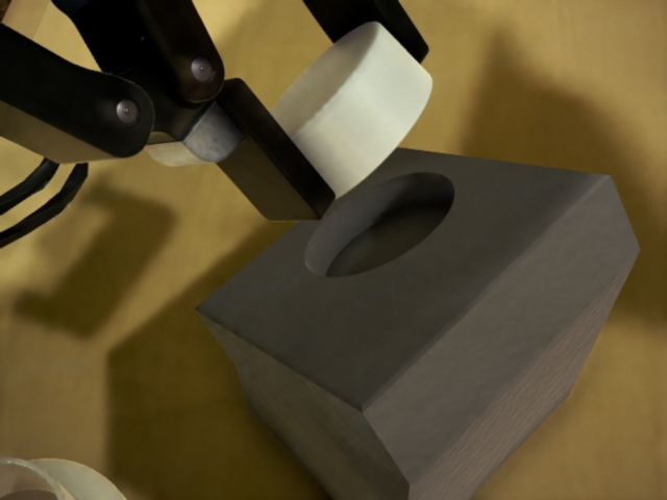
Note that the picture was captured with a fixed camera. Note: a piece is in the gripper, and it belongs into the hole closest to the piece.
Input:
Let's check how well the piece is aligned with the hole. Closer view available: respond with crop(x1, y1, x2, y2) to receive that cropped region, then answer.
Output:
crop(170, 0, 570, 400)
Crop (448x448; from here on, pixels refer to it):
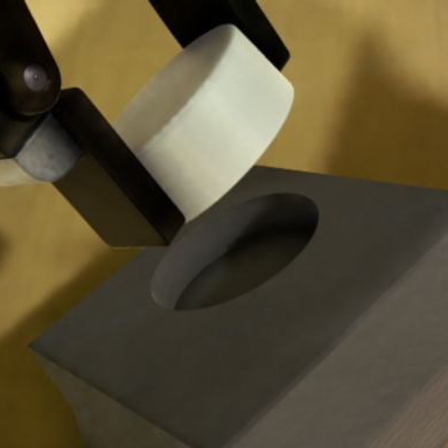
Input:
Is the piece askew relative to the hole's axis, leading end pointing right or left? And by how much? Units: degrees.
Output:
16° right
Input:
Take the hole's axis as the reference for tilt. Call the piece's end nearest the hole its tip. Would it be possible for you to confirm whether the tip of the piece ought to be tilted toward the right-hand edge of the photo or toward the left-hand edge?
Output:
It ought to be tilted toward the left-hand edge.
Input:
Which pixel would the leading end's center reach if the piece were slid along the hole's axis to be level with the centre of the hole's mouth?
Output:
(270, 253)
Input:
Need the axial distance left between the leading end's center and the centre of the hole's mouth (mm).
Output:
27
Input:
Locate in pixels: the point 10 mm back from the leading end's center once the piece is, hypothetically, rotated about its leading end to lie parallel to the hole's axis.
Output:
(196, 118)
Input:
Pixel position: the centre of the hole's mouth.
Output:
(232, 248)
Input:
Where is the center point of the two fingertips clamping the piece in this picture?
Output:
(206, 157)
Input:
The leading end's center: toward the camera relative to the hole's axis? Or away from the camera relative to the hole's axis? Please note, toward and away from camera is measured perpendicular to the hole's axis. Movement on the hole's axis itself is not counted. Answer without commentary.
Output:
Toward
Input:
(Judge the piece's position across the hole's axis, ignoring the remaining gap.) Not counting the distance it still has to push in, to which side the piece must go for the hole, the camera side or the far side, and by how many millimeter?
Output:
To the far side, 12 mm.
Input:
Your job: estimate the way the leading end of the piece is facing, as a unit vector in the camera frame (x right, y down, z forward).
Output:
[0.70, 0.63, 0.35]
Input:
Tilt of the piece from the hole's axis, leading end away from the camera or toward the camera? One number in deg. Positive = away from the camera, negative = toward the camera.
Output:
-4
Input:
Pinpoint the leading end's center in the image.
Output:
(217, 157)
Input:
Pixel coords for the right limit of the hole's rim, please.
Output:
(314, 203)
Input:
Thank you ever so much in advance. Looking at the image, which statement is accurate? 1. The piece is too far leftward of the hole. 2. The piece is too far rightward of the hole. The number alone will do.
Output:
2
